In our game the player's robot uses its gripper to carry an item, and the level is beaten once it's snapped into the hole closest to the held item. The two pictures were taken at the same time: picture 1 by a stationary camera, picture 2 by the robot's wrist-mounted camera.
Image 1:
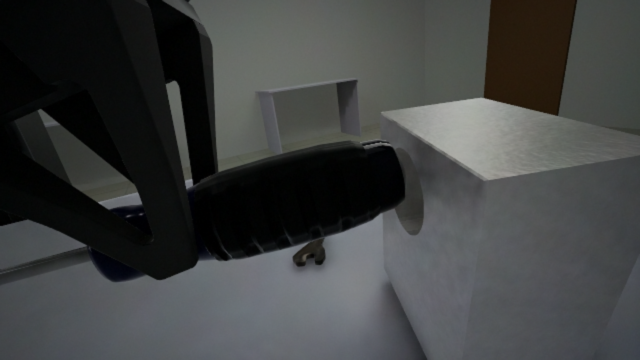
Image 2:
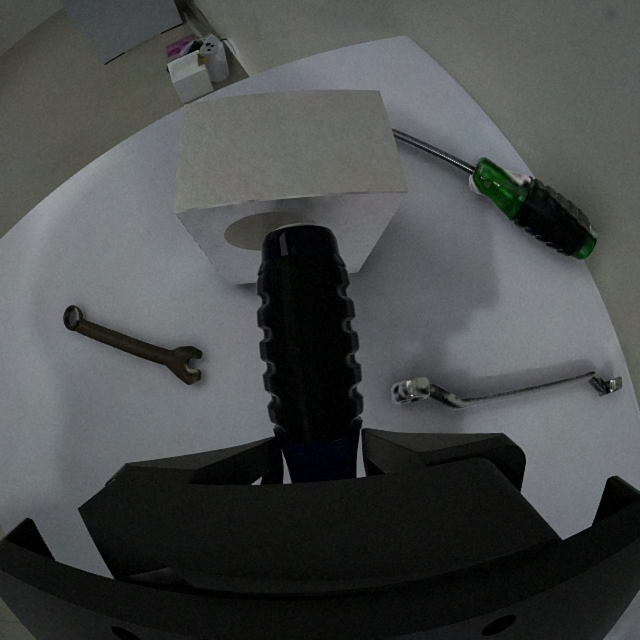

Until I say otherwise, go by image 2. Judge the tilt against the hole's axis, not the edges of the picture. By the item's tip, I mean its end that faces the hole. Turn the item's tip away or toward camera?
away
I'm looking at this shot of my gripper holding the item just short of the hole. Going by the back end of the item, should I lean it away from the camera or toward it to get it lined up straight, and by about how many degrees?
Toward the camera, 7°
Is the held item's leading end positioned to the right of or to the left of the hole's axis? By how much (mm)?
10.6 mm right
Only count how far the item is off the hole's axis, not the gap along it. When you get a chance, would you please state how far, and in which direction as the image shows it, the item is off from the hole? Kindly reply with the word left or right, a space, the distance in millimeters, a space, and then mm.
right 10.6 mm
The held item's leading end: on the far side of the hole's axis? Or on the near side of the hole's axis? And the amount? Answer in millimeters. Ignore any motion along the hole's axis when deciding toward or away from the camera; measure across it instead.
15.9 mm to the near side
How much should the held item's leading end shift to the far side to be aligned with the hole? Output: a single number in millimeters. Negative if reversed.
15.9
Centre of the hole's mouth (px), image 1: (404, 191)
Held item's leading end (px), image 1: (399, 169)
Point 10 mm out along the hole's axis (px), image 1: (382, 195)
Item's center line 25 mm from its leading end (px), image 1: (336, 186)
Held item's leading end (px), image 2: (297, 228)
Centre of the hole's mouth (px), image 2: (270, 233)
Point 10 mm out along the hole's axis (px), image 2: (272, 255)
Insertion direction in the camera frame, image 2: [-0.12, -0.98, 0.14]
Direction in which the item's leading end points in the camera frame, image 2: [-0.10, -0.99, 0.02]
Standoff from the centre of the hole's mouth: 6.2 mm
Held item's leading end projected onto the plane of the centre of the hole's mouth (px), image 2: (296, 213)
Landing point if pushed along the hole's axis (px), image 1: (415, 167)
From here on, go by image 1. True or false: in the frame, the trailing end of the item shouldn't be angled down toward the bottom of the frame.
True
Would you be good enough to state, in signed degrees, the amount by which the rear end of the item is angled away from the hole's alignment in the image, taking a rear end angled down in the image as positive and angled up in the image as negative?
+6°
